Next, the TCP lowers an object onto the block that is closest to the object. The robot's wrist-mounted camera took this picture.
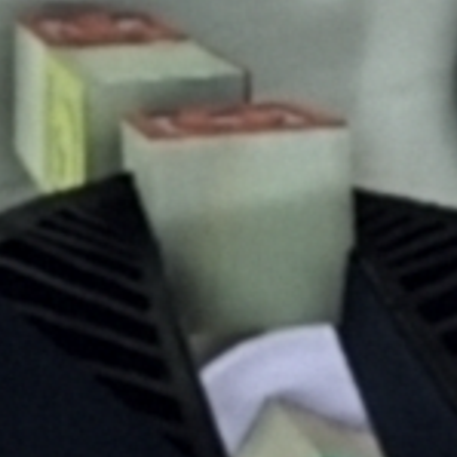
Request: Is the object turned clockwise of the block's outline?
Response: No.
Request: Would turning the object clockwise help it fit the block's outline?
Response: Yes.
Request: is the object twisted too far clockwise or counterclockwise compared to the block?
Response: counterclockwise
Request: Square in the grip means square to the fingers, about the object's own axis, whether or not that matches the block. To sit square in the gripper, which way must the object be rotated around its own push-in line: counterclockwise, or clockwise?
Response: It must be rotated clockwise, by 5.8 degrees.
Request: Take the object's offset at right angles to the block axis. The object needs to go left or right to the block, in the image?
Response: Left
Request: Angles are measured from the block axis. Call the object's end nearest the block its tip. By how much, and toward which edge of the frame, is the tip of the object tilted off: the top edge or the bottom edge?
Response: 7.2° toward the bottom edge
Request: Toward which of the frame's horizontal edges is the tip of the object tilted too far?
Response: Toward the bottom edge
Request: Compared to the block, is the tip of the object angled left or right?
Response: Right.
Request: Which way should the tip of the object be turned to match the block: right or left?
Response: Left
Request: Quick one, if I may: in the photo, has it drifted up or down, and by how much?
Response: Down, 4.5 mm
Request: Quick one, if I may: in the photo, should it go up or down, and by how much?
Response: Up, 4.5 mm
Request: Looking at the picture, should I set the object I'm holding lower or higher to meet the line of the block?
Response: higher
